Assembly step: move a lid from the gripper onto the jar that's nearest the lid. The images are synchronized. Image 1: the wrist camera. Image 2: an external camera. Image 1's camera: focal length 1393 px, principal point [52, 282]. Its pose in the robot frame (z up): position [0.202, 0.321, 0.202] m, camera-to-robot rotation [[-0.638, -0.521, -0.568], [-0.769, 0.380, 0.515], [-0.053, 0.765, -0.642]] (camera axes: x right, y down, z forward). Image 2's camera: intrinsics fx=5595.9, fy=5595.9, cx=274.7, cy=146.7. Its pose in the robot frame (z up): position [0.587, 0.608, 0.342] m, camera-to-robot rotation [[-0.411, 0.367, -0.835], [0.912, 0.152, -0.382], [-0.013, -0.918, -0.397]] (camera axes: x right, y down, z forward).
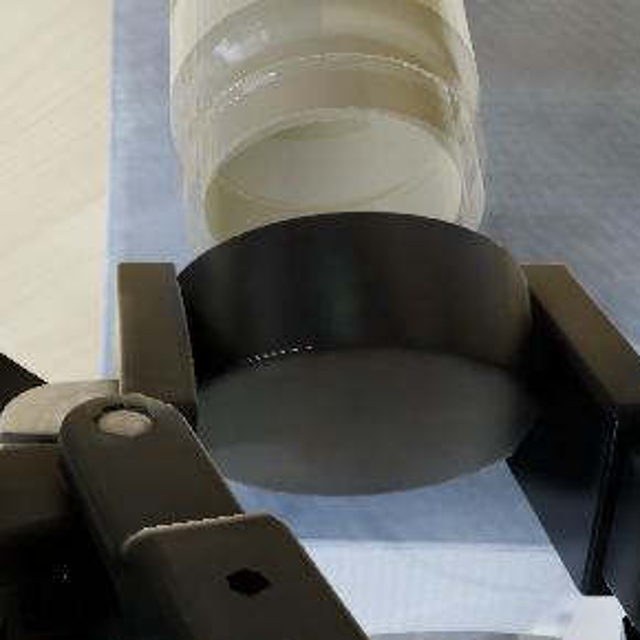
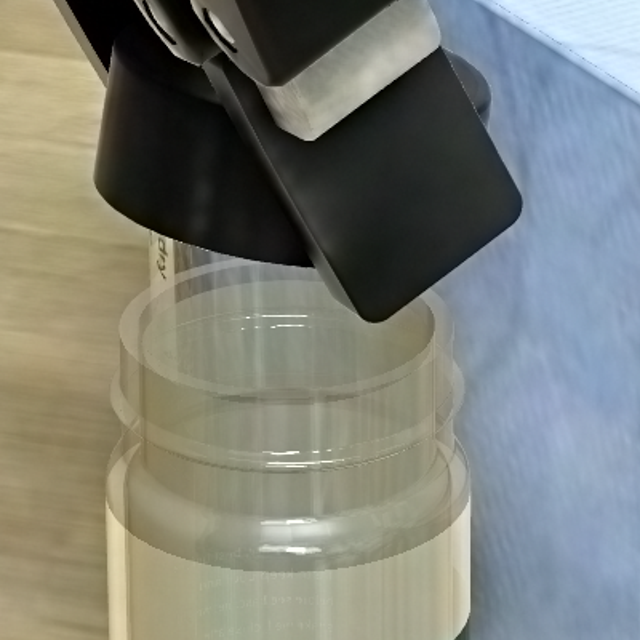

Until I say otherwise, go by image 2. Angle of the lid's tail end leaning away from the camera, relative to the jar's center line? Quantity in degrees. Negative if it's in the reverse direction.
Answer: 5.0
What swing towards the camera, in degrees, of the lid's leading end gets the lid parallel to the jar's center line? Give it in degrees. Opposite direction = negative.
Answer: -5.0
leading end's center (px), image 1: [341, 306]
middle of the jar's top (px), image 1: [332, 216]
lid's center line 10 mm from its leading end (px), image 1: [348, 383]
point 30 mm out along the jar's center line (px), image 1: [352, 416]
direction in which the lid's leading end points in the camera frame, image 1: [0.04, -0.86, 0.51]
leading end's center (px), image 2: [284, 202]
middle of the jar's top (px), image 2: [286, 324]
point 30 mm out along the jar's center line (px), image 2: [282, 69]
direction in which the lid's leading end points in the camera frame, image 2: [-0.13, 0.94, 0.31]
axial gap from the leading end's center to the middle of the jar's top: 14 mm
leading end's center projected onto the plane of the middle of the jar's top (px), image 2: [285, 324]
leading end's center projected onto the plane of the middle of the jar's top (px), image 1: [332, 215]
